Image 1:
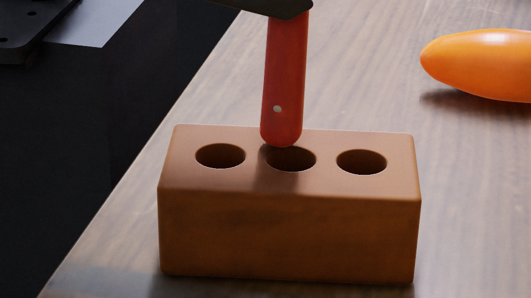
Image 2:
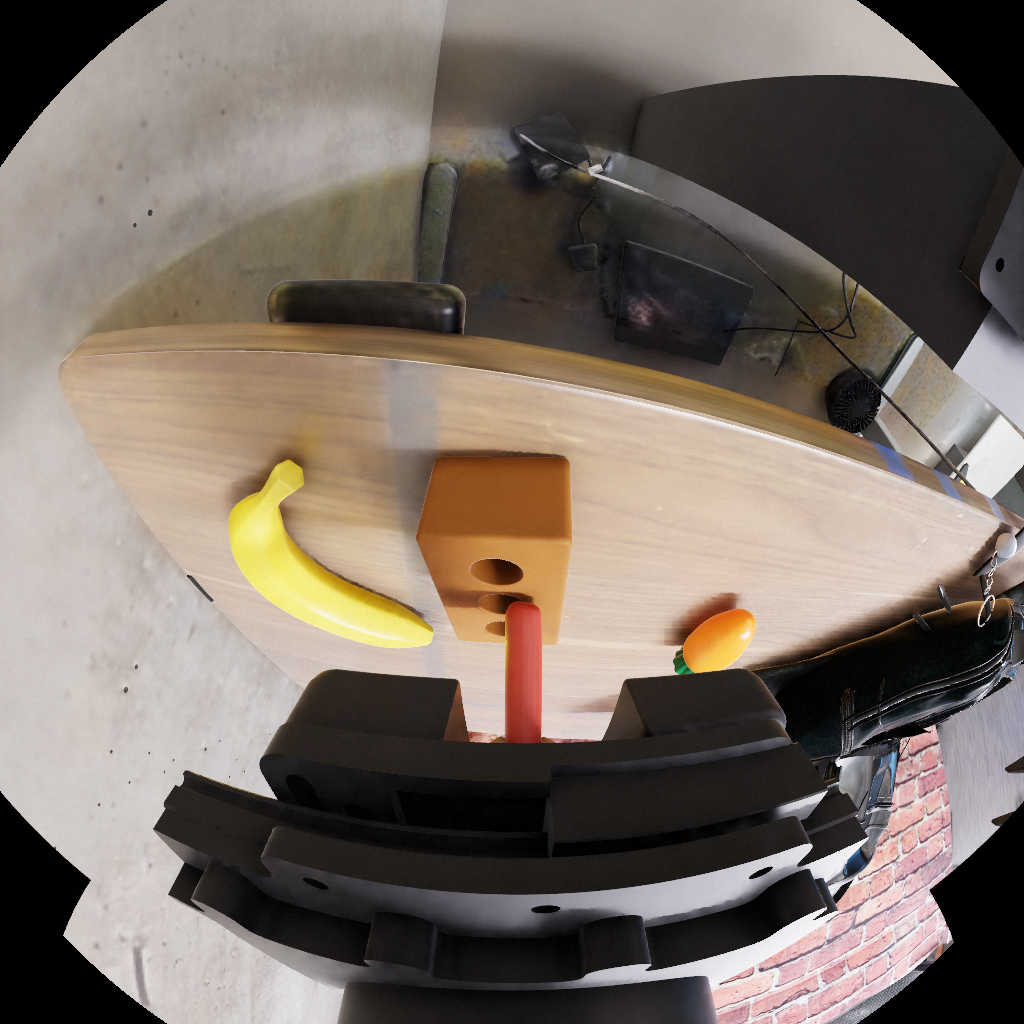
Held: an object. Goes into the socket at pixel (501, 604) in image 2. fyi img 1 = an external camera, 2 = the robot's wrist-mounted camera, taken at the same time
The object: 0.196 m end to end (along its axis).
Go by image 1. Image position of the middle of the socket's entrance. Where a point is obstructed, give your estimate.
(291, 158)
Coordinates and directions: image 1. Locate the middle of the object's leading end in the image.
(280, 142)
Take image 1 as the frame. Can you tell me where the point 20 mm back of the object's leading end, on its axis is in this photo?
(281, 99)
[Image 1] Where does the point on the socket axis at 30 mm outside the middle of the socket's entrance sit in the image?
(292, 90)
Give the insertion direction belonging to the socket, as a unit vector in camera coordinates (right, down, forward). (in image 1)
[-0.01, 0.87, 0.49]
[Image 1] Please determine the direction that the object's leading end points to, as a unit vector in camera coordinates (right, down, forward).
[-0.03, 0.86, 0.51]
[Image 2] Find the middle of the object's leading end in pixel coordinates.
(523, 604)
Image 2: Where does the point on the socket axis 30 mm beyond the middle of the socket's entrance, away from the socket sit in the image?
(495, 671)
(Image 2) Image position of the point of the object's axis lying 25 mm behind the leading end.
(518, 661)
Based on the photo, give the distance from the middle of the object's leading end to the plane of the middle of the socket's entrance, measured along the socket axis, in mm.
2 mm
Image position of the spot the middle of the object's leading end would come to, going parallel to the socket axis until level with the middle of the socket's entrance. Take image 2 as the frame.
(523, 600)
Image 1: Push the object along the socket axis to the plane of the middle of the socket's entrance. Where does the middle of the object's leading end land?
(279, 146)
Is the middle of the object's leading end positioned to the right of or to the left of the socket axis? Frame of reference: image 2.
right
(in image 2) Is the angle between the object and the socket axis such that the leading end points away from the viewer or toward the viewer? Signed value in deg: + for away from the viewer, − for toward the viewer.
-1.4
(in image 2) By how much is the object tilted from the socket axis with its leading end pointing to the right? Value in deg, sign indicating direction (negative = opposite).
1.2
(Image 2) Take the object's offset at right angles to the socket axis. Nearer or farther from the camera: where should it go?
farther
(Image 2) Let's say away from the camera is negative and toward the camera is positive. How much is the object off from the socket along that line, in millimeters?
+6 mm
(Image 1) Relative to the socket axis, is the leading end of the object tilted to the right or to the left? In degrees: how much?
left, 1.2 degrees
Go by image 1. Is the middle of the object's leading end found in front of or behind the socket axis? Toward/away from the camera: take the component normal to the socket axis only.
behind
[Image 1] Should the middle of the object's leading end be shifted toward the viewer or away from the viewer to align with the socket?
toward
